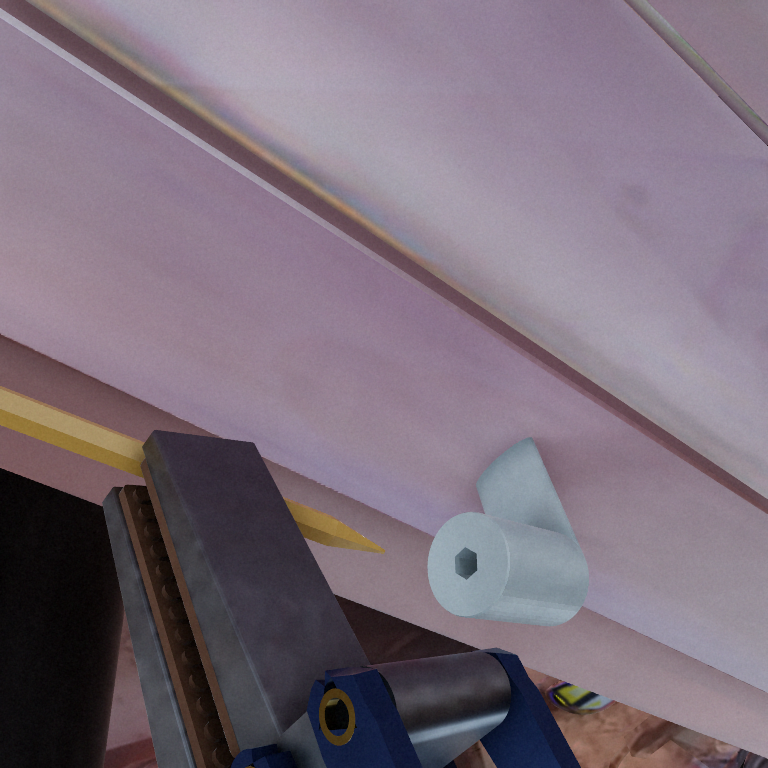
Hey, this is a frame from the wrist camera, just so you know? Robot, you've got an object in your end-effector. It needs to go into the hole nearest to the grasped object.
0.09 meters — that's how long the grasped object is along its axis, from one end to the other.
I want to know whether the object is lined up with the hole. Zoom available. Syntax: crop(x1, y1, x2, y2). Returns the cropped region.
crop(270, 420, 530, 680)
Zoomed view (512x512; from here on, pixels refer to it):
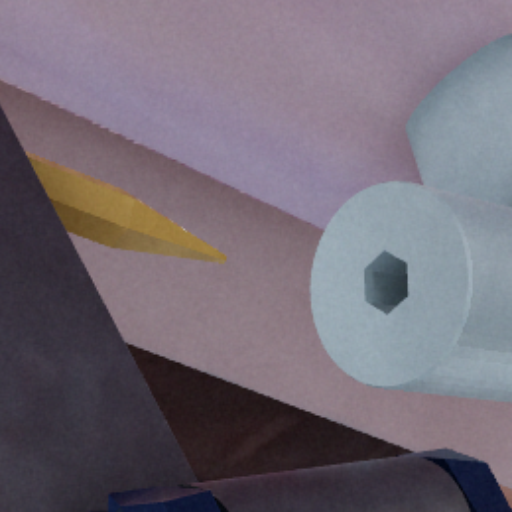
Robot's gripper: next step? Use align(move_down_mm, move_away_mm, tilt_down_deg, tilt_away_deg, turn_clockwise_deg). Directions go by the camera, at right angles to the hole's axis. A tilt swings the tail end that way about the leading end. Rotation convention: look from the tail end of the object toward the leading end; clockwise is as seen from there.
align(-0.6, -4.0, 9, -13, 0)
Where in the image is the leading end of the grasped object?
(224, 259)
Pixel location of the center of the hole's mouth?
(385, 282)
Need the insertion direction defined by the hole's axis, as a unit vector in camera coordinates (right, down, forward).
[0.70, 0.26, 0.67]
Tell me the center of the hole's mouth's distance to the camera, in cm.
18.8 cm
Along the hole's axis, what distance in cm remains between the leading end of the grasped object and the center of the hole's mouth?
2.27 cm
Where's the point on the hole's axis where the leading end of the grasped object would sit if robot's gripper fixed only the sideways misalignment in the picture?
(251, 258)
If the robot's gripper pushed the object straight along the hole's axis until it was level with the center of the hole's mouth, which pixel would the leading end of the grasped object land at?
(358, 282)
